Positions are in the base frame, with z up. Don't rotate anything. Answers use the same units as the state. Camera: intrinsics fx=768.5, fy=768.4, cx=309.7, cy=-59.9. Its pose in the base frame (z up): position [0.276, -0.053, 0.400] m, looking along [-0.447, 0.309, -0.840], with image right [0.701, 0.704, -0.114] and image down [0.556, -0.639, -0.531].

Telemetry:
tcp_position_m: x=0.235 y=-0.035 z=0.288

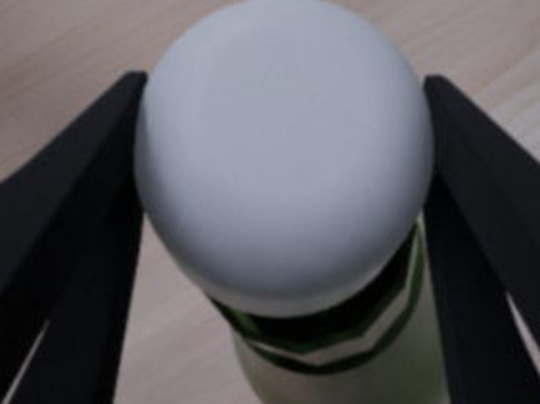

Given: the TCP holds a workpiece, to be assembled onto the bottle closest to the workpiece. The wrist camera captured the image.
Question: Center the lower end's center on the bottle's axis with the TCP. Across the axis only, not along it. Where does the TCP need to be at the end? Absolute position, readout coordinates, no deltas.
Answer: x=0.242 y=-0.038 z=0.288
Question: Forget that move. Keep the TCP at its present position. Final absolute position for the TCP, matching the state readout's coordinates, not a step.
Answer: x=0.235 y=-0.035 z=0.288
